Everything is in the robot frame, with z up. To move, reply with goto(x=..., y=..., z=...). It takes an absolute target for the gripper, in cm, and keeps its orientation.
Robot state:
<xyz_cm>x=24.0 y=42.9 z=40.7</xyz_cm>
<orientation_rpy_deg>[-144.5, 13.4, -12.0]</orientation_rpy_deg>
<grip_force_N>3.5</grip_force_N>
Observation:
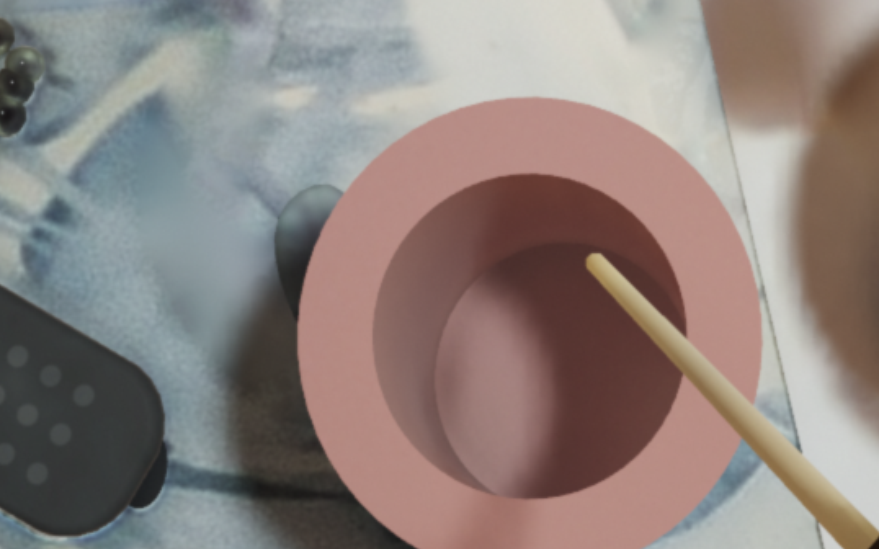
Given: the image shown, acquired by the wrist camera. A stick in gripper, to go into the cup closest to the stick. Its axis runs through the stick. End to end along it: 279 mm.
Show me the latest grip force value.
3.5 N
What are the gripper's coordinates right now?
x=24.0 y=42.9 z=40.7
